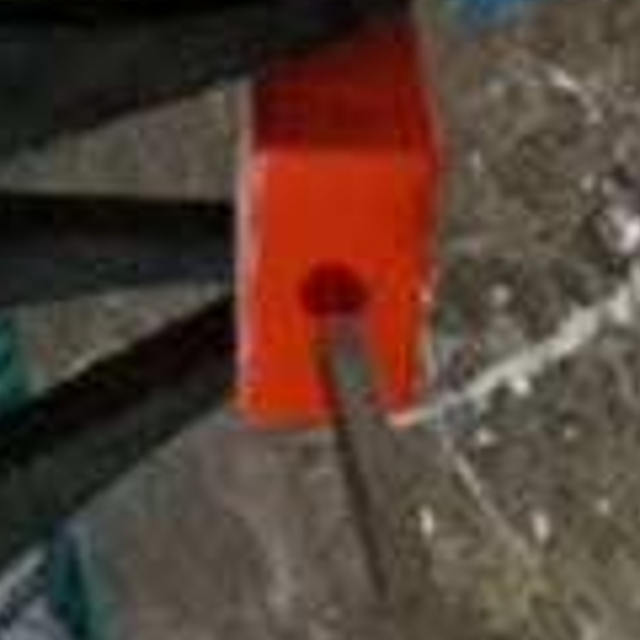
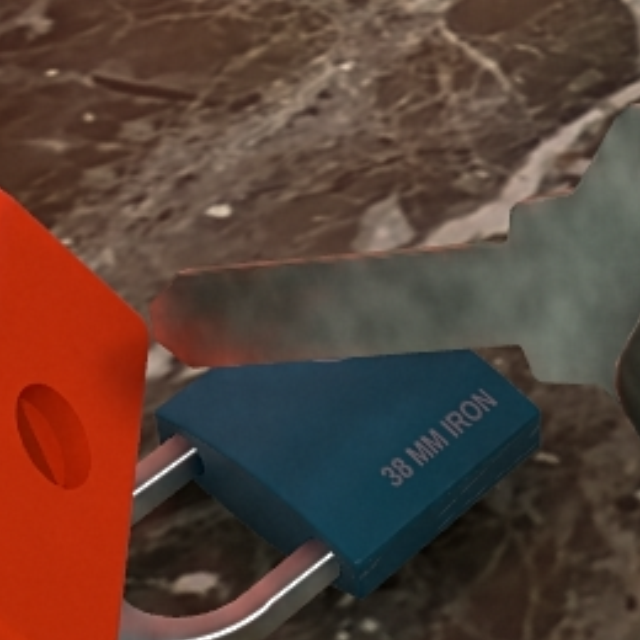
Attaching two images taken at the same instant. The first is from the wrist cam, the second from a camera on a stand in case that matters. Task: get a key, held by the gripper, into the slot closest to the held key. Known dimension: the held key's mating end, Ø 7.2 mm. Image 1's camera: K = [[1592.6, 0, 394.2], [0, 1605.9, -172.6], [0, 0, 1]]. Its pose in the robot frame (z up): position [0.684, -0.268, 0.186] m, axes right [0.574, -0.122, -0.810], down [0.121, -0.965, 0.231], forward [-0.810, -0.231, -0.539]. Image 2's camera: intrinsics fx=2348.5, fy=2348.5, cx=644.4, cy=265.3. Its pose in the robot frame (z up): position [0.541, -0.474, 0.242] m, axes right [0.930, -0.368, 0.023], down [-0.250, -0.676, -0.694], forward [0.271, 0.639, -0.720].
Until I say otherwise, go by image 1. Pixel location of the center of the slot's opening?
(335, 292)
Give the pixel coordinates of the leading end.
(333, 319)
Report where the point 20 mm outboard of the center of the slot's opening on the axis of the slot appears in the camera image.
(346, 436)
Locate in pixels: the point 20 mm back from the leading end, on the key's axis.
(383, 506)
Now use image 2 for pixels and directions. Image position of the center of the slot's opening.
(53, 436)
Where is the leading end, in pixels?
(157, 321)
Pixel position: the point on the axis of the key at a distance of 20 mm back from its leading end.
(403, 300)
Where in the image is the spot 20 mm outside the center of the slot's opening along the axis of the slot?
(277, 329)
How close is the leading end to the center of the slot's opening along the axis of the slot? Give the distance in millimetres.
10 mm
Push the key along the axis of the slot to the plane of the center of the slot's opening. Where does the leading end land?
(51, 372)
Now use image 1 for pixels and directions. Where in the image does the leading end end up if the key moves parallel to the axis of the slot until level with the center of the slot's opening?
(328, 253)
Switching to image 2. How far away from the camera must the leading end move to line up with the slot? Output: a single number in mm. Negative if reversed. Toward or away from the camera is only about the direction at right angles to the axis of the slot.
-4
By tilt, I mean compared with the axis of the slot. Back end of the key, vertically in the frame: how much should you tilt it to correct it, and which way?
18°, up
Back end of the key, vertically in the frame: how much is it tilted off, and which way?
18°, down
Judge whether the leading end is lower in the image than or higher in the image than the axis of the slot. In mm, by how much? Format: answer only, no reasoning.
higher, 4 mm
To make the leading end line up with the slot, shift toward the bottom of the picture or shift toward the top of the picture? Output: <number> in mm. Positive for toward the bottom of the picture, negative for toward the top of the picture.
+4
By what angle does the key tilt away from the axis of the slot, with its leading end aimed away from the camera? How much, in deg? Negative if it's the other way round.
+4
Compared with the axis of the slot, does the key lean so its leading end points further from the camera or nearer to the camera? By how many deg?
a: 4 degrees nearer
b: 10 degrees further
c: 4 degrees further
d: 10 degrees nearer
c
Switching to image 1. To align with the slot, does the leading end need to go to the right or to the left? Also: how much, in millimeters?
0 mm
